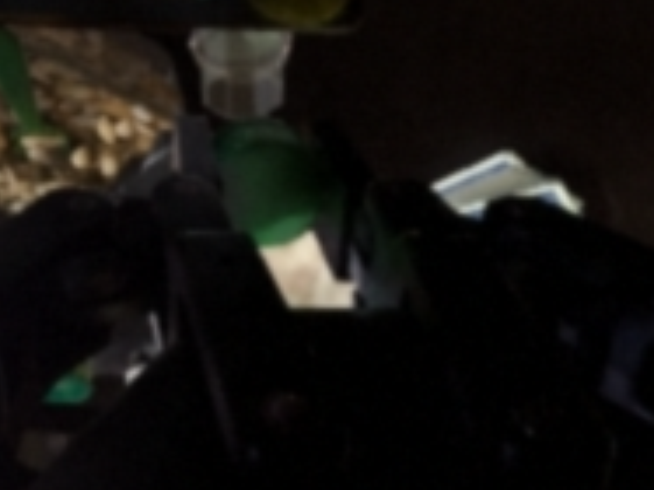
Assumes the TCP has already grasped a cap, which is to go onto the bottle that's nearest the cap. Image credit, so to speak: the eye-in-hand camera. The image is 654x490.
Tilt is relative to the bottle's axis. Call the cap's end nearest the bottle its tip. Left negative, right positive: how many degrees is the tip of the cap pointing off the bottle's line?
-8°

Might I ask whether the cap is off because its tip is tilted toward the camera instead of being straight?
No

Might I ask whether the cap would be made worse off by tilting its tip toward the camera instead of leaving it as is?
No

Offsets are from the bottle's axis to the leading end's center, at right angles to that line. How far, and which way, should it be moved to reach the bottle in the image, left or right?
2 mm left

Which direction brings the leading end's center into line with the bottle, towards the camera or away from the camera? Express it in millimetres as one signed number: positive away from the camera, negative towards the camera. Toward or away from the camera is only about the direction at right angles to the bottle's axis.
-7

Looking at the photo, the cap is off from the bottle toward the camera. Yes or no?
No
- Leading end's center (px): (253, 164)
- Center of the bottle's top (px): (242, 94)
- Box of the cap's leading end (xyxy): [201, 115, 305, 213]
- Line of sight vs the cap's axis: 23 deg
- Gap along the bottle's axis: 16 mm
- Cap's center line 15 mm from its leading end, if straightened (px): (255, 220)
